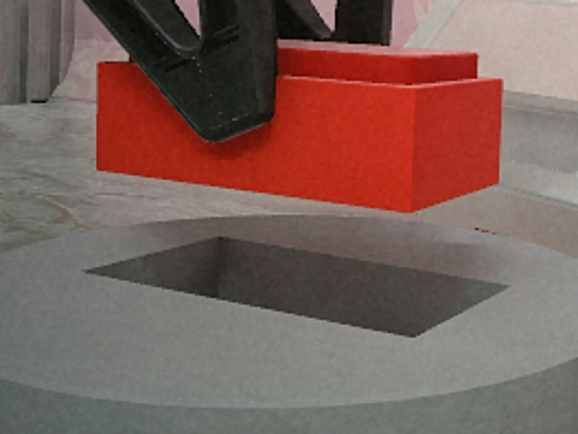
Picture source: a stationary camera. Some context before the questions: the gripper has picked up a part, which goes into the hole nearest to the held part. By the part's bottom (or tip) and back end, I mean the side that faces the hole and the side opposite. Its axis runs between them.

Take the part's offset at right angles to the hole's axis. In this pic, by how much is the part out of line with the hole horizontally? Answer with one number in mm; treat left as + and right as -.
+0.7 mm
